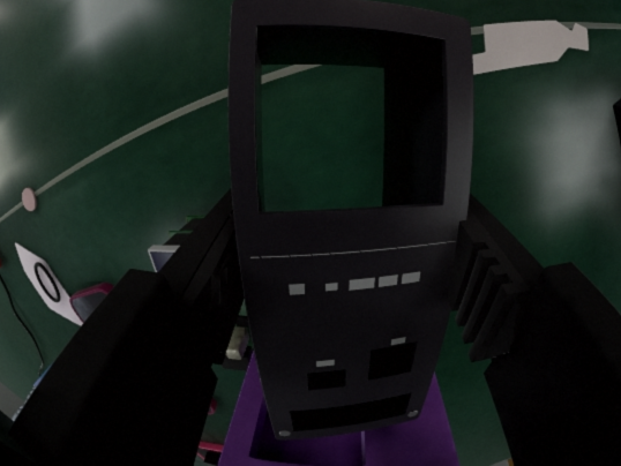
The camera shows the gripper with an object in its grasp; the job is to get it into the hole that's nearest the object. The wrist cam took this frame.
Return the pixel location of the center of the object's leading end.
[336, 379]
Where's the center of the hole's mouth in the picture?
[310, 415]
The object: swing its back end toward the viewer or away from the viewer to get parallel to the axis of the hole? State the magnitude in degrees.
toward, 5.3°
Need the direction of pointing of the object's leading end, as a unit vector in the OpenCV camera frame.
[0.00, 0.98, 0.21]
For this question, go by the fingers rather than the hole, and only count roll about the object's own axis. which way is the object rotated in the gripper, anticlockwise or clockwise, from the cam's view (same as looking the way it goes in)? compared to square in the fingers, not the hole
anticlockwise
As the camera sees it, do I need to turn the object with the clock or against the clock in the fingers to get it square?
with
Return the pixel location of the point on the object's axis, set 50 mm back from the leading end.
[337, 239]
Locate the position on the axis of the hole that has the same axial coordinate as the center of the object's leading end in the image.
[307, 378]
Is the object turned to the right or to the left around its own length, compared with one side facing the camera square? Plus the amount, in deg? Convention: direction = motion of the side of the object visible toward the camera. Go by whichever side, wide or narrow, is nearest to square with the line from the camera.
right, 10.4°
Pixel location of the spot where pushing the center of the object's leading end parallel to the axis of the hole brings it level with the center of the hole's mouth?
[334, 416]
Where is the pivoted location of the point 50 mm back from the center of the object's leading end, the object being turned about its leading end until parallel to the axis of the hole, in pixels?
[340, 247]
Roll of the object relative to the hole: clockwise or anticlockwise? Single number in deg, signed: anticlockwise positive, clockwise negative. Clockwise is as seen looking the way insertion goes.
10.9
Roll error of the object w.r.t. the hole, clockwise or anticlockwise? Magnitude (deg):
anticlockwise, 10.9°
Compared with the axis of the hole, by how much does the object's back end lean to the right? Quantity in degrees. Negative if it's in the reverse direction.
-0.4
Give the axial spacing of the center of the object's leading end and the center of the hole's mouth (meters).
0.027 m
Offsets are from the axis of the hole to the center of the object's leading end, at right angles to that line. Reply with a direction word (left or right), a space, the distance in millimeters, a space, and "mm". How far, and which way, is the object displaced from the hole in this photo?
right 9 mm
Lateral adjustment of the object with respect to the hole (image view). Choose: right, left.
Left
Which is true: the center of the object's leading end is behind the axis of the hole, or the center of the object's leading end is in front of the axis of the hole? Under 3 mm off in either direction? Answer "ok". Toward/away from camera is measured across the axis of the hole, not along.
ok
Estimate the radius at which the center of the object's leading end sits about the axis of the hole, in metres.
0.009 m
